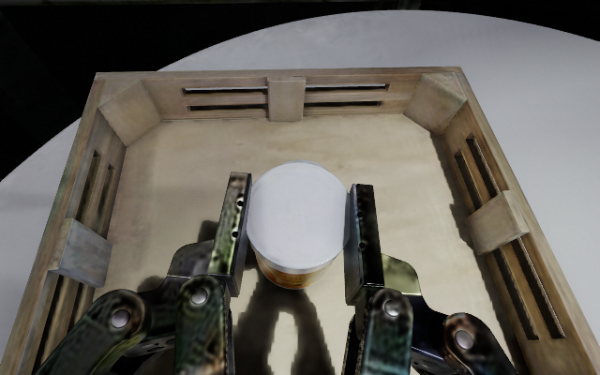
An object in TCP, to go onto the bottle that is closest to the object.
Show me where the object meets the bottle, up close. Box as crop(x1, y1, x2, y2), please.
crop(130, 65, 440, 375)
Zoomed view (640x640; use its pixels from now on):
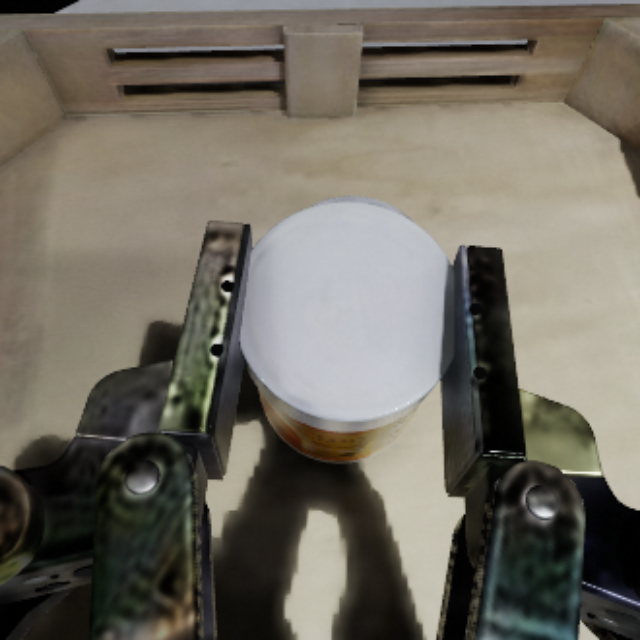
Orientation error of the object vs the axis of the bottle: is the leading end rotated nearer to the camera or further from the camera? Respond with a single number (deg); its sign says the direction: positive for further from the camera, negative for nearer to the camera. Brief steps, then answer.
Leading end at (345, 322)
10 mm back along its center line: (349, 306)
If it were straight, that would be at (348, 300)
The difference has a component of 5.5 px nearer to the camera
At about 5.26 px/mm, that's 5.5 / 5.26 = 1.0 mm
Its rear end leans asin(1.0 / 10) = 6° that way, so its leading end points further from the camera
Final answer: +6
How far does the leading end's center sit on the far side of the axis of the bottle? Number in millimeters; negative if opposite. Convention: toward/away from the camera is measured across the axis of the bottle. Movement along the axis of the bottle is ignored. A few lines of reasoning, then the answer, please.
Leading end at (345, 322), bottle at (355, 257)
Gap along the axis ≈ 16.2 mm
Pushed straight on, it lands at (342, 352)
Its miss has a component of 96.0 px nearer to the camera
Scale that way ≈ 4.17 px/mm
Offset = 96.0 / 4.17 = 23.0 mm
Final answer: -23.0
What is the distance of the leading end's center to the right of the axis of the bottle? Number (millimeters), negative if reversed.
-0.3
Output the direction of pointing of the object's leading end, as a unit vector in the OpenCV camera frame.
[-0.07, 0.39, 0.92]
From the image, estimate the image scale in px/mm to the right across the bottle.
4.4
